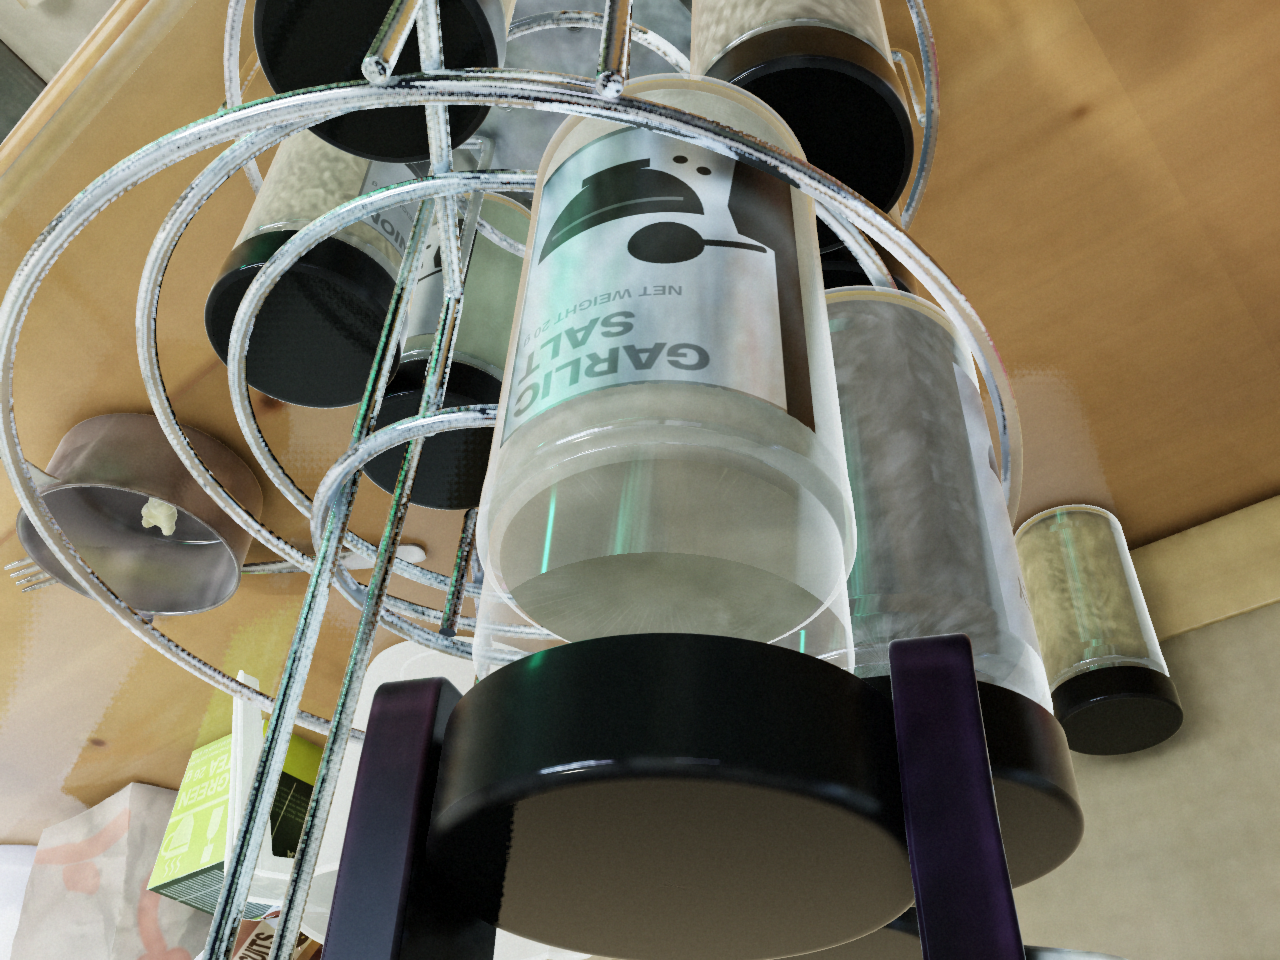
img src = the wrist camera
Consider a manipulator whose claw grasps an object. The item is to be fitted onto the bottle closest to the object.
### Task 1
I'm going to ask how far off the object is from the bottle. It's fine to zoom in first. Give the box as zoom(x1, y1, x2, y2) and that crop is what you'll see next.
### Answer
zoom(390, 240, 1110, 960)
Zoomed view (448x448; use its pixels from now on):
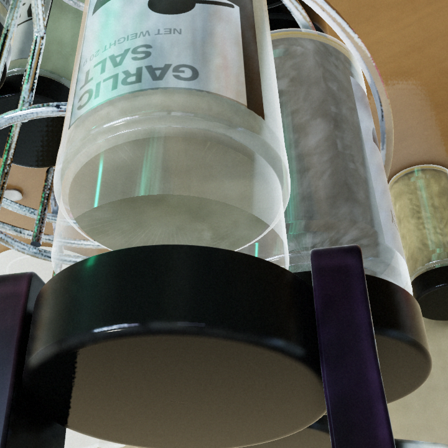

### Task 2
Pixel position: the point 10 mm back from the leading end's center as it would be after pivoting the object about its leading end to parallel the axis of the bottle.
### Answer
[177, 385]

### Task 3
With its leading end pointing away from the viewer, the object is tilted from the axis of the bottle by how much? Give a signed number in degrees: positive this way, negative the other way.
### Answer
0

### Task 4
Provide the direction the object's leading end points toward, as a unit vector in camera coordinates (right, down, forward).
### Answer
[0.04, -0.75, 0.66]

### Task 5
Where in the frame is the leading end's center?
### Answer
[178, 323]

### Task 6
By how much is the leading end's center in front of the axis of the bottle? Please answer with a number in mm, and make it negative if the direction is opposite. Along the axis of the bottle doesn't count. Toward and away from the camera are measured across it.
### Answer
2.1

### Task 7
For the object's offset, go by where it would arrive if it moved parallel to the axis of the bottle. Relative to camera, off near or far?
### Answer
Near

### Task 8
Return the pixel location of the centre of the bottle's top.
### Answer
[170, 207]

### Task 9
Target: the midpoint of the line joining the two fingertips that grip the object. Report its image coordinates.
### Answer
[181, 278]

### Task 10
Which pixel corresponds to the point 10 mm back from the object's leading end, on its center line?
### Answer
[177, 385]

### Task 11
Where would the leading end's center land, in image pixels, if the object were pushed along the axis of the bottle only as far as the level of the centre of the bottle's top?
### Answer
[181, 200]

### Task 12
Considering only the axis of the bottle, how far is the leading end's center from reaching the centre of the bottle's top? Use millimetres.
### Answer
24.0 mm

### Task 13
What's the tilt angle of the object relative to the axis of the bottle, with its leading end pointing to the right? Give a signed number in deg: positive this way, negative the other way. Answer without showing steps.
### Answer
0
